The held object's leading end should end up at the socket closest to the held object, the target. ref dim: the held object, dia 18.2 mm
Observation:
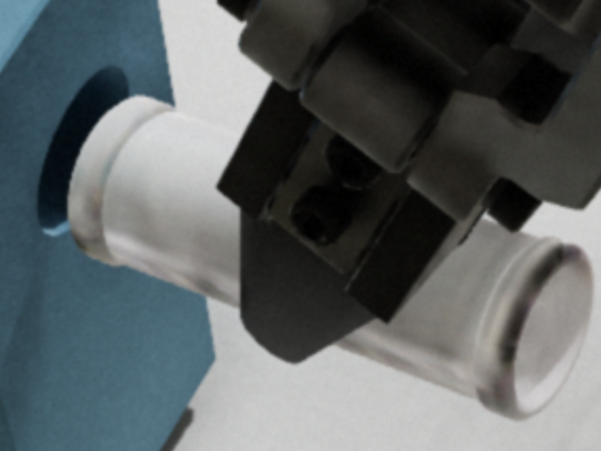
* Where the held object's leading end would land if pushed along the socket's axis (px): x=92, y=166
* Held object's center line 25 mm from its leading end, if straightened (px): x=322, y=261
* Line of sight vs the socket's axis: 69 deg
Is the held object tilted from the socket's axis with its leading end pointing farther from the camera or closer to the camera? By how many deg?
10 deg farther
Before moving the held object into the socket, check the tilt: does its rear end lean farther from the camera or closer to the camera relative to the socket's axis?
Closer
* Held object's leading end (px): x=115, y=175
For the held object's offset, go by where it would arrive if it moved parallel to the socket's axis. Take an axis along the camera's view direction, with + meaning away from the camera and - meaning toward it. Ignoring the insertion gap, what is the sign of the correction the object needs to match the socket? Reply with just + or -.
-
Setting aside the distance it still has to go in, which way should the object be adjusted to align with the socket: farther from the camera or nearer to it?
Nearer
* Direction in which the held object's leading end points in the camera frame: [-0.79, -0.30, 0.54]
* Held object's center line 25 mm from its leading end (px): x=311, y=247
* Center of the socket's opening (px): x=83, y=150
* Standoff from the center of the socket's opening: 2.9 mm
